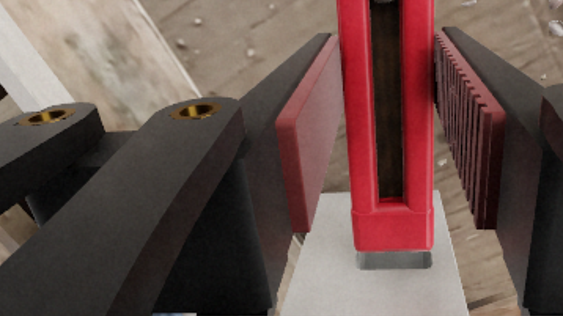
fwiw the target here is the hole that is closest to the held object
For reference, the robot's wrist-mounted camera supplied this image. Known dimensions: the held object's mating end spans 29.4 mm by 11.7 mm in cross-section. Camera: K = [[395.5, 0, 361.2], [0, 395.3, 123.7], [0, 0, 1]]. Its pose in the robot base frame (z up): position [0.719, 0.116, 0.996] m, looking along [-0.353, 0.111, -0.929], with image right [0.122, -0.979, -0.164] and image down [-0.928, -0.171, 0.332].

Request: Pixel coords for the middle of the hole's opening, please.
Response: (393, 258)

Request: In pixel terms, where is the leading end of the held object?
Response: (393, 245)

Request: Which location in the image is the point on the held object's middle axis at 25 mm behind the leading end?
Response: (391, 186)

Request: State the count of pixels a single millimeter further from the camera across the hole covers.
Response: 1.6

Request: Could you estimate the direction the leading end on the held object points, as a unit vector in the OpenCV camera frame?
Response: [0.06, 0.94, 0.34]

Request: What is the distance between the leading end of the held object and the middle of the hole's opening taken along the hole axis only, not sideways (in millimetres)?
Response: 10.8

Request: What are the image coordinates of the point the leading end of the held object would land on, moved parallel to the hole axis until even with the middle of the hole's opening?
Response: (394, 269)

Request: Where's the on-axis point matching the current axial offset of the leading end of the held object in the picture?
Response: (392, 235)

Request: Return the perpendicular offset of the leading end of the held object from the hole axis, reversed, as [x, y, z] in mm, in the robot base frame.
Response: [-0.2, 1.0, -6.2]

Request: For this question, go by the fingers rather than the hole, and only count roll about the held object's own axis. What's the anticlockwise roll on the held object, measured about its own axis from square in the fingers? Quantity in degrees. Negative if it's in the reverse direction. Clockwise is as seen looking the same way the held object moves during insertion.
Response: 0

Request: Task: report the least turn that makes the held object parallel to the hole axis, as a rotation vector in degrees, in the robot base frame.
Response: [0, 1, 1]

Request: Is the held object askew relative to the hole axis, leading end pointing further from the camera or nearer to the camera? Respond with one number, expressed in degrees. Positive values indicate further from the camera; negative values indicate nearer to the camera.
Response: 1

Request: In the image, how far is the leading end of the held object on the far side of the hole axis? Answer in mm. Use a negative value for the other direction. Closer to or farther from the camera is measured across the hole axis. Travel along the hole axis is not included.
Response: -6.3

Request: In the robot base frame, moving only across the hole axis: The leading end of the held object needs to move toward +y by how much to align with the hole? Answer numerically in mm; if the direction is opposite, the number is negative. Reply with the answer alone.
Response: 1.0

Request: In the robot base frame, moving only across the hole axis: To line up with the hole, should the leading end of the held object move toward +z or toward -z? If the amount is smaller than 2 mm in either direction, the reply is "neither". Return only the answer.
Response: -z

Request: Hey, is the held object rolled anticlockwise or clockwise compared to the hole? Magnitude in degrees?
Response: 1° anticlockwise

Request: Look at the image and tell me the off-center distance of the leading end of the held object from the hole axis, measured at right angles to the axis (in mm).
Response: 6.3
